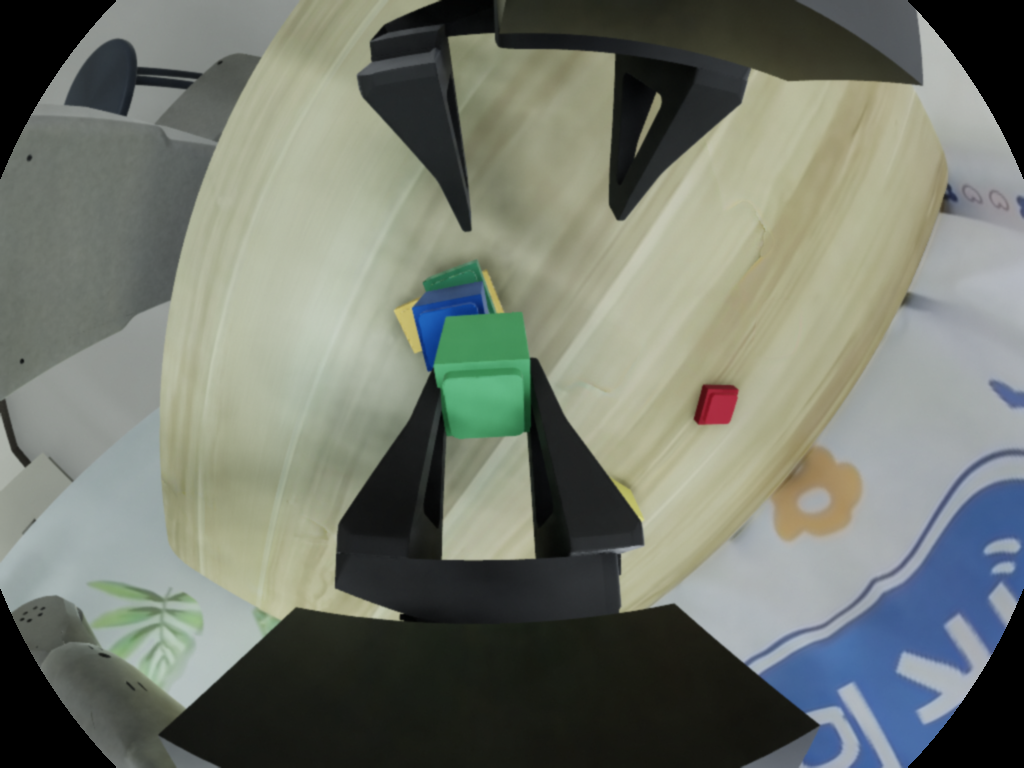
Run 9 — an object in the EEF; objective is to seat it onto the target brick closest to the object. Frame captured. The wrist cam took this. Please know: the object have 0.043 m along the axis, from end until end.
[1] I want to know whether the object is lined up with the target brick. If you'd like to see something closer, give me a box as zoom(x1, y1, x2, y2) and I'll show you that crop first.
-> zoom(370, 280, 570, 480)
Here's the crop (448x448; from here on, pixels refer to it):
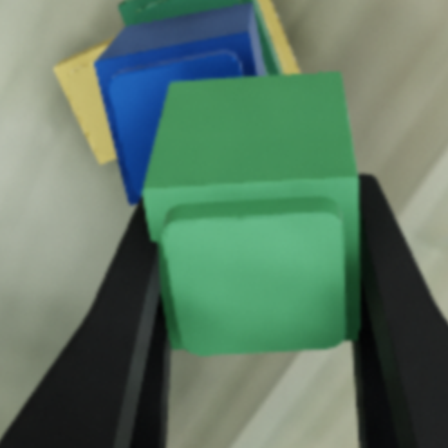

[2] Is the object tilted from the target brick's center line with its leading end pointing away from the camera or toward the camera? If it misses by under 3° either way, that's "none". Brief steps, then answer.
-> Leading end at x=260, y=149
30 mm back along its center line: x=258, y=240
If it were straight, that would be at x=259, y=210
The difference has a component of 30.7 px away from the camera
At about 5.67 px/mm, that's 30.7 / 5.67 = 5.4 mm
Its tail end leans asin(5.4 / 30) = 10° that way, so its leading end points toward the camera
=> Toward

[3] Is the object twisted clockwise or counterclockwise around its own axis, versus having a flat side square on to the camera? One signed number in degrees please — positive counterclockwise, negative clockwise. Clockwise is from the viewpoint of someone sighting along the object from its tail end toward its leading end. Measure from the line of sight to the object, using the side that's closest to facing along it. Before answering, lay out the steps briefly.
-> Across its leading end, its midline runs from x=179, y=154 to x=343, y=145
Square to the camera, that would run from x=178, y=147 to x=343, y=152
So it's rolled about 6° counterclockwise
=> +6

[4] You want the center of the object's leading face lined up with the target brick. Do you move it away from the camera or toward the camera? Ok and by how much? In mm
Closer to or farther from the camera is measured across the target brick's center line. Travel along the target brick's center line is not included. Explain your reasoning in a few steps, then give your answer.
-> Leading end at x=260, y=149, target brick at x=183, y=128
Gap along the axis ≈ 4.6 mm
Pushed straight on, it lands at x=261, y=142
Its miss has a component of 1.2 px away from the camera
Scale that way ≈ 4.82 px/mm
Offset = 1.2 / 4.82 = 0.2 mm
=> 0.2 mm toward

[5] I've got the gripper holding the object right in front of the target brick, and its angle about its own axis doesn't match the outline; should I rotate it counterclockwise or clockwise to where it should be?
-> Rotate it 6° counterclockwise.

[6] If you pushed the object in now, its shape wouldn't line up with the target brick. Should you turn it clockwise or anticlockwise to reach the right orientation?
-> Turn it anticlockwise.

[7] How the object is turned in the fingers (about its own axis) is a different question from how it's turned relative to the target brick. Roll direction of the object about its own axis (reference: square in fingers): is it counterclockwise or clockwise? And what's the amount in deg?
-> 4° counterclockwise

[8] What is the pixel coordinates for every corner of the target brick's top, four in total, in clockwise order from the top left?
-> x=103, y=76, x=237, y=51, x=262, y=179, x=134, y=201

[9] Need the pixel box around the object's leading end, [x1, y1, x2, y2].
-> [169, 69, 345, 222]

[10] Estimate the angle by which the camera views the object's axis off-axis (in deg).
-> 29

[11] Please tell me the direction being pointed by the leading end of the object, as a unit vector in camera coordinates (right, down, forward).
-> [-0.04, -0.57, 0.82]
